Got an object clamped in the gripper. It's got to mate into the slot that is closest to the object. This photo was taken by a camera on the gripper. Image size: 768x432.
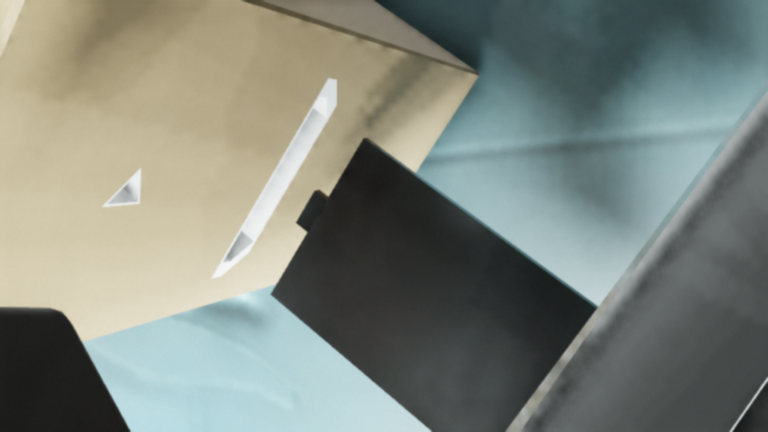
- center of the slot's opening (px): (279, 182)
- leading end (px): (307, 206)
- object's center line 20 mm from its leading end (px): (409, 286)
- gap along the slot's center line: 6.1 mm
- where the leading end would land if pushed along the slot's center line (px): (279, 182)
